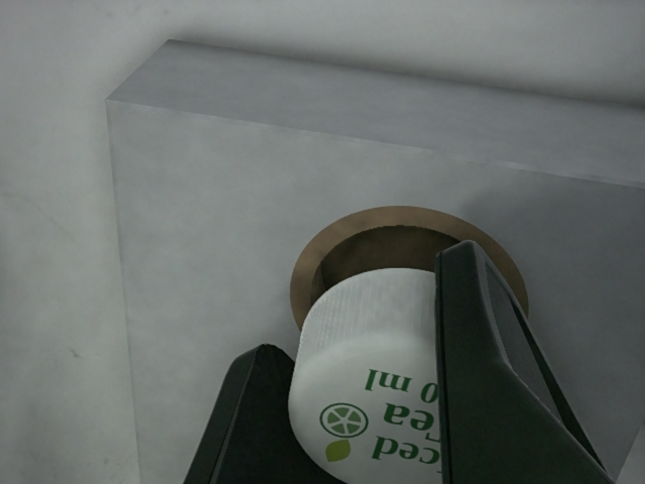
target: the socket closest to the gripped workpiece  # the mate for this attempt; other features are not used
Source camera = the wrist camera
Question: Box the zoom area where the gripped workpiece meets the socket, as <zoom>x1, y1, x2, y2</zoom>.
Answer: <zoom>210, 114, 580, 484</zoom>
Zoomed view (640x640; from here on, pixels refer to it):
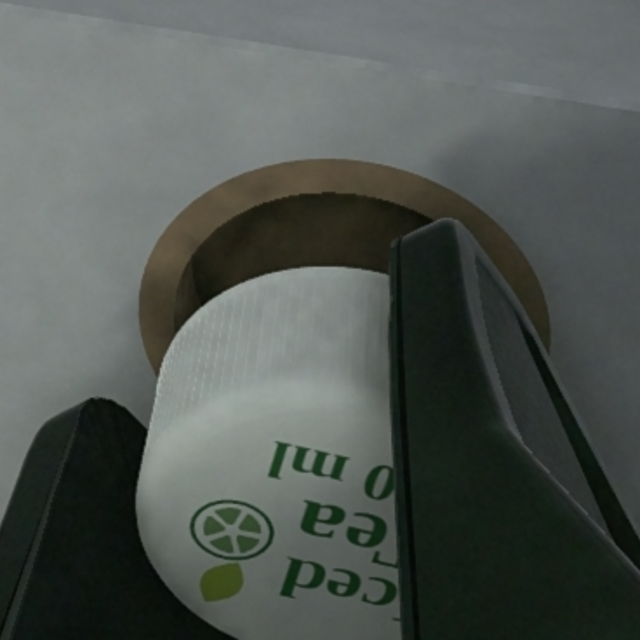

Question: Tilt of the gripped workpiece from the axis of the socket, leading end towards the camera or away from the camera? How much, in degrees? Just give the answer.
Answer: Away, 0.9°

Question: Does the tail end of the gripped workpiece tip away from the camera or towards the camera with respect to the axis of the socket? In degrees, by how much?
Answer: Towards, 0.9°

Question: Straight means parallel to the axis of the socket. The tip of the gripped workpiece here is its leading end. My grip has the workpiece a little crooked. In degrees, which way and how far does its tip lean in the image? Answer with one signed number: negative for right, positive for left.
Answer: 3.5°

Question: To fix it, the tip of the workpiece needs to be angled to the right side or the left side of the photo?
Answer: It needs to be angled to the right side.

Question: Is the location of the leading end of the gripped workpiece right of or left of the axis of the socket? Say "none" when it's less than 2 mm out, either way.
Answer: none

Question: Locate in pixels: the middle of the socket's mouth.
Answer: (338, 335)

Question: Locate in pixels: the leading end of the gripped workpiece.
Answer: (331, 410)

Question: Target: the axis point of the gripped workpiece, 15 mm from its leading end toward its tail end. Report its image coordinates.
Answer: (324, 538)

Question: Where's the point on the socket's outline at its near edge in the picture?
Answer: (360, 194)

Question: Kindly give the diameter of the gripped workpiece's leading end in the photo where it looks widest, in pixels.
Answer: 355 px

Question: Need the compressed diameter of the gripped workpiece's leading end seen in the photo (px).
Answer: 268 px

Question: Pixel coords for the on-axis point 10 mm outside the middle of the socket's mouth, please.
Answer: (327, 406)

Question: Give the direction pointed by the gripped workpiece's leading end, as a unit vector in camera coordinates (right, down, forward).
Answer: [0.13, -0.54, 0.83]

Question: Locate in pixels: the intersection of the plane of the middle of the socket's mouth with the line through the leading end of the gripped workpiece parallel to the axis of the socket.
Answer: (343, 335)

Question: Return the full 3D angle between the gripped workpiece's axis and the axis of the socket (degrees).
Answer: 3.6°
